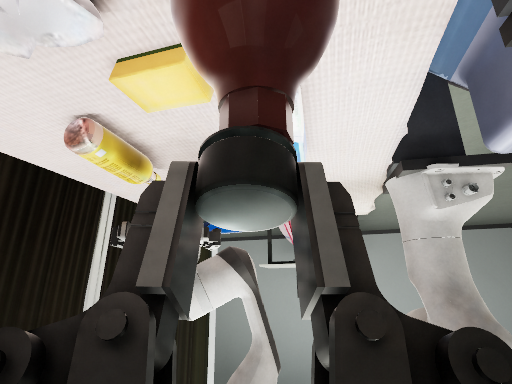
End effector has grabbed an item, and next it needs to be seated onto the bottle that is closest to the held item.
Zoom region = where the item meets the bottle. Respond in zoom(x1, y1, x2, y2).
zoom(170, 90, 340, 260)
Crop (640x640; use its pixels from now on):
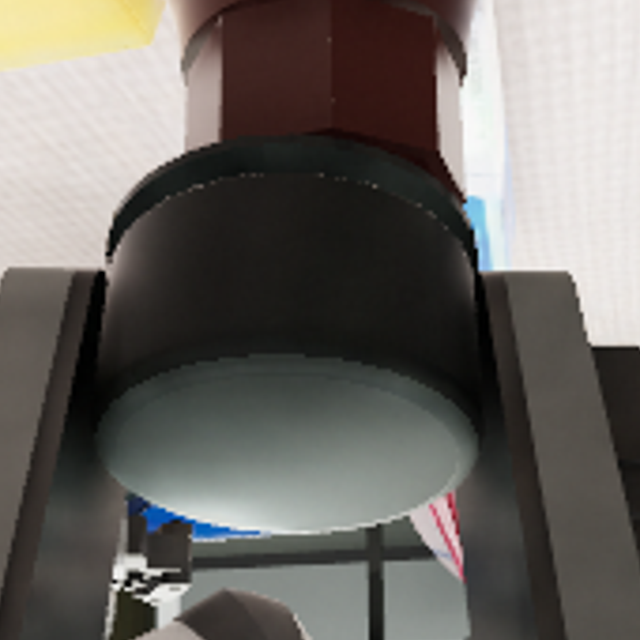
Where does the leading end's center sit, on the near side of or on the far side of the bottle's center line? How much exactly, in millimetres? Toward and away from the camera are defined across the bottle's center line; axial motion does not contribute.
Near side, 1.9 mm
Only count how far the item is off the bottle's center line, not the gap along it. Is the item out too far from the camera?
No
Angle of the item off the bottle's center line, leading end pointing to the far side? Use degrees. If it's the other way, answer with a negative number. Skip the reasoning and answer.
13.5
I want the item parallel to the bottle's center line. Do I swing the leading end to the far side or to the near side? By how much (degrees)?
Near side, 13.5 degrees
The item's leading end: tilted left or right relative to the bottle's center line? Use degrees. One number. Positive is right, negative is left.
1.2
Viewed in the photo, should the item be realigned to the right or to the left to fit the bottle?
Right
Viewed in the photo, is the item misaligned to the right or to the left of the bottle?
Left
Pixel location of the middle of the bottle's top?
(325, 201)
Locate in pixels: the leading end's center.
(293, 264)
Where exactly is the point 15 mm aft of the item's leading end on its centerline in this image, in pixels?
(288, 427)
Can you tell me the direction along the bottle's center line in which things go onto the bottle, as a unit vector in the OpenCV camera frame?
[-0.01, -0.95, 0.30]
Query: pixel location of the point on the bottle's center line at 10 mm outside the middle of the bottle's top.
(326, 312)
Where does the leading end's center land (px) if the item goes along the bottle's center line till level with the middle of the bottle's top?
(292, 191)
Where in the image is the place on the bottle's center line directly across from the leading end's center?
(326, 273)
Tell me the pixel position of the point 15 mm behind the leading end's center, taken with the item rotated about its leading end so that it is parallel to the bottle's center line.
(293, 444)
